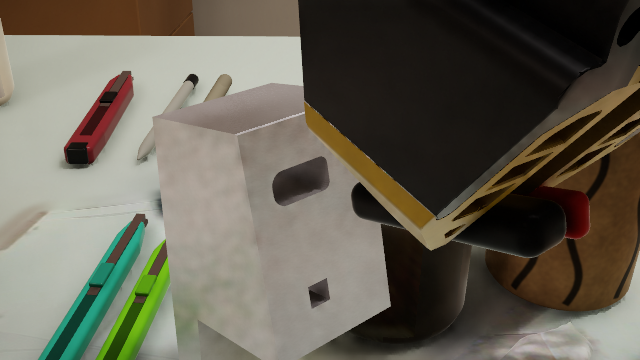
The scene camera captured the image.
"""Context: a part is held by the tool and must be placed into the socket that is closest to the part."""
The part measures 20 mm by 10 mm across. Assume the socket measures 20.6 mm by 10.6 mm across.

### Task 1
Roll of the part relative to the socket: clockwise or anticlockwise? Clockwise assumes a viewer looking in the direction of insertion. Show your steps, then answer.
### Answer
Across its leading end, its midline runs from (372, 172) to (376, 208)
Matched to the socket, that would run from (371, 173) to (377, 208)
So it's rolled about 2° clockwise
Answer: Clockwise

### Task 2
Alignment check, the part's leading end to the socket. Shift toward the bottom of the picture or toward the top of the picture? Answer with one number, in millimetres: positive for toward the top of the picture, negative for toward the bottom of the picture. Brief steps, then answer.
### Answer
Leading end at (374, 190), socket at (301, 181)
Gap along the axis ≈ 31.7 mm
Pushed straight in, it lands at (299, 171)
Its miss has a component of 9.2 px toward the top of the picture
Scale that way ≈ 3.44 px/mm
Offset = 9.2 / 3.44 = 2.7 mm
Answer: -2.7

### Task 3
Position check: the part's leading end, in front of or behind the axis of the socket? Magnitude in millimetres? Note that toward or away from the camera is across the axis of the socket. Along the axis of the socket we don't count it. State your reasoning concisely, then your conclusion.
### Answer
Leading end at (374, 190), socket at (301, 181)
Gap along the axis ≈ 31.7 mm
Pushed straight in, it lands at (299, 171)
Its miss has a component of 4.4 px toward the viewer
Scale that way ≈ 2.68 px/mm
Offset = 4.4 / 2.68 = 1.6 mm
Answer: In front, 1.6 mm

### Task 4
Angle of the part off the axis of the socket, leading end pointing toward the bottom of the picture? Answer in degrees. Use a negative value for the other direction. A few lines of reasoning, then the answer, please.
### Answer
Leading end at (374, 190)
50 mm back along its center line: (546, 223)
If it were straight, that would be at (544, 233)
The difference has a component of 10.9 px toward the top of the picture
At about 4.94 px/mm, that's 10.9 / 4.94 = 2.2 mm
Its rear end leans asin(2.2 / 50) = 3° that way, so its leading end points toward the bottom of the picture
Answer: 3

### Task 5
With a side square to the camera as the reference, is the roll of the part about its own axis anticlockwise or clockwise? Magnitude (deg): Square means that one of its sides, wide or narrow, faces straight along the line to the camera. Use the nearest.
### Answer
Anticlockwise, 24°

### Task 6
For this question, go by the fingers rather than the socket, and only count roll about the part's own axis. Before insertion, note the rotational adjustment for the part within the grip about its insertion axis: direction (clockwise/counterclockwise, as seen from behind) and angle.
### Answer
Clockwise, 2°

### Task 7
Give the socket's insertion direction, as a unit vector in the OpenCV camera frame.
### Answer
[-0.63, -0.16, 0.76]
